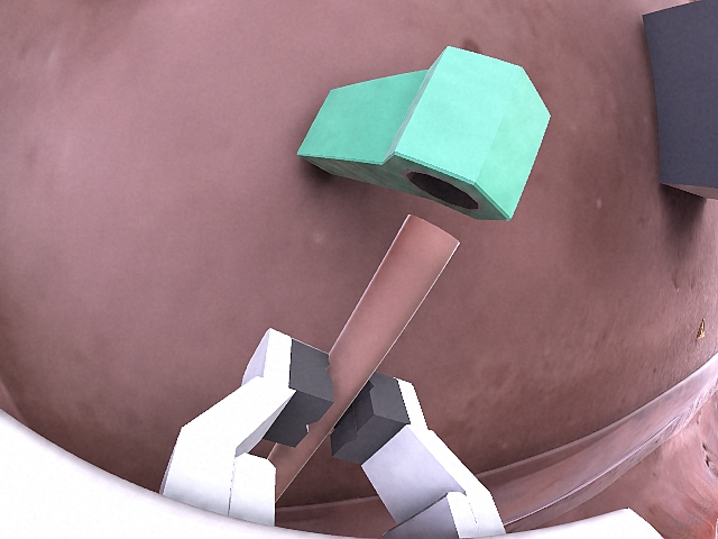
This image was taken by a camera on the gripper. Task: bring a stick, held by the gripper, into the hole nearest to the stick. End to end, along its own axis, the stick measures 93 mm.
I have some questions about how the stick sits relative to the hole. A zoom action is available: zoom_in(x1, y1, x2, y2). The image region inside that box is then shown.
zoom_in(260, 120, 630, 490)
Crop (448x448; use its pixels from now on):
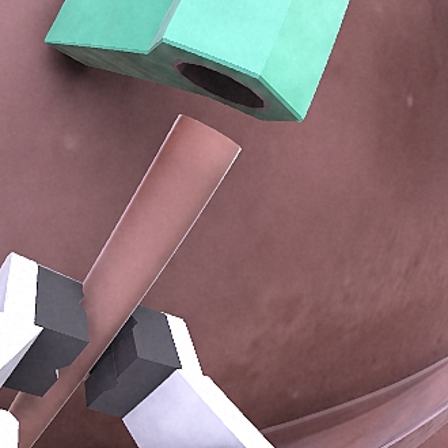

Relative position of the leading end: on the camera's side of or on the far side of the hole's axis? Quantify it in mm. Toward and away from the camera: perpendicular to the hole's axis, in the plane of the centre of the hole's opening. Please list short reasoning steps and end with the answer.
Leading end at (210, 131), hole at (219, 86)
Gap along the axis ≈ 8.5 mm
Pushed straight in, it lands at (230, 87)
Its miss has a component of 3.9 px towards the camera
Scale that way ≈ 1.3 px/mm
Offset = 3.9 / 1.3 = 3.0 mm
Answer: 3.0 mm to the camera's side

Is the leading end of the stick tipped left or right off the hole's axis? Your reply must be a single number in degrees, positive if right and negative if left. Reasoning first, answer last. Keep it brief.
Leading end at (210, 131)
50 mm back along its center line: (73, 365)
If it were straight, that would be at (86, 374)
The difference has a component of 15.5 px left
At about 5.24 px/mm, that's 15.5 / 5.24 = 3.0 mm
Its tail end leans asin(3.0 / 50) = 3° that way, so its leading end points right
Answer: 3

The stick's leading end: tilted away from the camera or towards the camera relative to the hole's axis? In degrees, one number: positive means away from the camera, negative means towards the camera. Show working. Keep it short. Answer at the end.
If it were straight, the stick would be seen about 83° from end-on
It's seen about 84° from end-on
Its tail end leans 84 - 83 = 1° away from the camera, so its leading end points towards the camera
Answer: -1
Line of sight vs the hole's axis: 77 deg
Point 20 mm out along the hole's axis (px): (171, 187)
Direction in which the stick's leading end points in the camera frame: [0.48, -0.87, -0.11]
